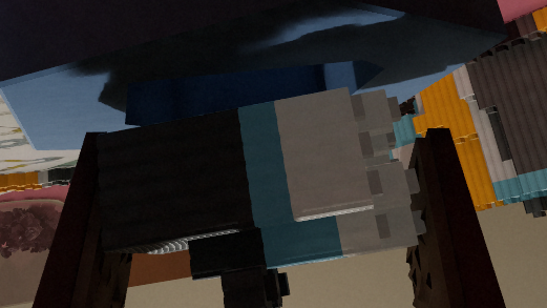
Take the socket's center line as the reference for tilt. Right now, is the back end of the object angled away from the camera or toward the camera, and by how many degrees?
Toward the camera, 1.7 degrees
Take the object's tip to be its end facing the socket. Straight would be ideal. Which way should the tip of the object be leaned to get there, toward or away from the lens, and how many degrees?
Toward the lens, 1.7°
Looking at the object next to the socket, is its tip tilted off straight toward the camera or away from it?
Its tip is tilted off away from the camera.
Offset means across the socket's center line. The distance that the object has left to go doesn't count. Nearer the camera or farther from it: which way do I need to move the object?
Farther from it.
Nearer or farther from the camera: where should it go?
farther
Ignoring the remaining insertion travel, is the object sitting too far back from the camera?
No.
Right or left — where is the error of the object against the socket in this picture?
Right
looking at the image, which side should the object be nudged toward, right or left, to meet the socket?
left
